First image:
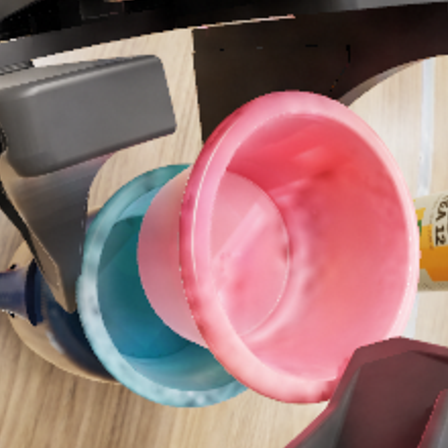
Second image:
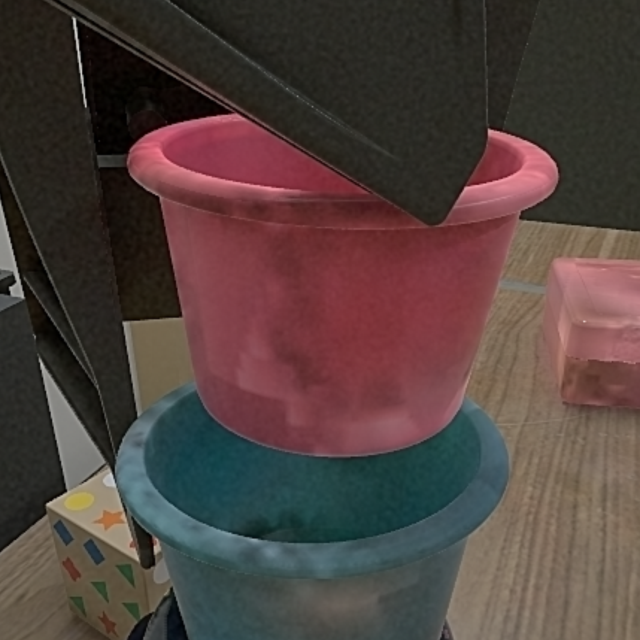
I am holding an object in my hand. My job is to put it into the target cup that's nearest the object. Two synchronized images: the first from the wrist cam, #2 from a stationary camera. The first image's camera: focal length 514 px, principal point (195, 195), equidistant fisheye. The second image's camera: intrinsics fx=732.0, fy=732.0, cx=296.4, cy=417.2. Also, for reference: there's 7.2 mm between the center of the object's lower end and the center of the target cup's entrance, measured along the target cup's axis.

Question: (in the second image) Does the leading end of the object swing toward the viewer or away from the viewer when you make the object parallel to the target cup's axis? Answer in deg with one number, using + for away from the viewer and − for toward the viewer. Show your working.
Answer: If it were straight, the object would be seen about 62° from end-on
It's seen about 61° from end-on
Its rear end leans 62 - 61 = 1° toward the viewer, so its leading end points away from the viewer
=> -1

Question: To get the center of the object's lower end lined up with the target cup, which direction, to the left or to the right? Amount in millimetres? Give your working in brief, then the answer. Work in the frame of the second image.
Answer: Leading end at (328, 384), target cup at (310, 436)
Gap along the axis ≈ 7.2 mm
Pushed straight in, it lands at (328, 415)
Its miss has a component of 17.9 px to the right
Scale that way ≈ 4.95 px/mm
Offset = 17.9 / 4.95 = 3.6 mm
=> Left, 3.6 mm

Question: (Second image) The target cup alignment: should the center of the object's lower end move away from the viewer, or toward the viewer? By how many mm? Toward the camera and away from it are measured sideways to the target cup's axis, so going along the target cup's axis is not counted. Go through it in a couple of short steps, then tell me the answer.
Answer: The second image: leading end at (328, 384), target cup at (310, 436)
The first image: leading end at (219, 255), target cup at (201, 285)
Let g be the gap along the axis, d the offset away from the second image's camera, and s the offset to the right in the second image
s ≈ 3.6 mm
In the second image it looks 10.4 mm out along the axis: 0.85 g + 0.53 d - 0.01 s = 10.4
In the first image it looks -8.7 mm across the axis (down is positive): -0.99 d - 0.11 s = -8.7
Solving: g = 7.0 mm, d = 8.4 mm
=> Toward, 8.4 mm

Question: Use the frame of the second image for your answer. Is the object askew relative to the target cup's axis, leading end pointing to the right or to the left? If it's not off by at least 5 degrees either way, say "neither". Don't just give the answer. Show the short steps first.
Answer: Leading end at (328, 384)
30 mm back along its center line: (336, 239)
If it were straight, that would be at (330, 238)
The difference has a component of 6.3 px to the right
At about 5.54 px/mm, that's 6.3 / 5.54 = 1.1 mm
Its rear end leans asin(1.1 / 30) = 2° that way, so its leading end points to the left
=> neither
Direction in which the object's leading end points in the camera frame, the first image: [-0.48, 0.14, 0.87]
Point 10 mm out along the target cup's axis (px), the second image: (310, 391)
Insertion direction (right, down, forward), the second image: [0.01, 0.86, 0.50]
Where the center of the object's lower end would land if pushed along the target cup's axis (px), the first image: (208, 256)
